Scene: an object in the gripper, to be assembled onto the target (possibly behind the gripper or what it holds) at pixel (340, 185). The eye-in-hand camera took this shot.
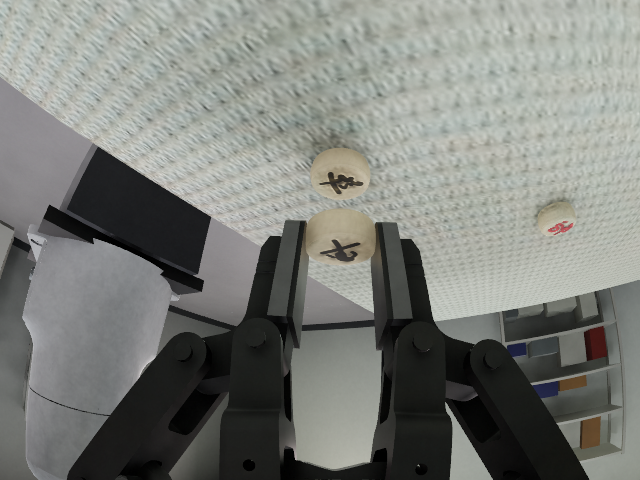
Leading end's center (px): (340, 225)
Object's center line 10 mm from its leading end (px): (340, 250)
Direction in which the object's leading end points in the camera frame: [0.04, -0.88, 0.47]
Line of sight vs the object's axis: 59 degrees
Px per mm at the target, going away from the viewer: 1.5
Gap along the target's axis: 2.27 cm
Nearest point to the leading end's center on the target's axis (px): (338, 233)
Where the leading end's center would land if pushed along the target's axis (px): (341, 175)

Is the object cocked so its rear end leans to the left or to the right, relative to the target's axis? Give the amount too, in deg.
Right, 1 degree

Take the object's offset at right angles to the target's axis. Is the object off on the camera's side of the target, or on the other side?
the camera's side

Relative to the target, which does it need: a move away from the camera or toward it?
away

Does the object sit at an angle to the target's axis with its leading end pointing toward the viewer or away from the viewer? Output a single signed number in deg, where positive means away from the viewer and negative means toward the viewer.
1
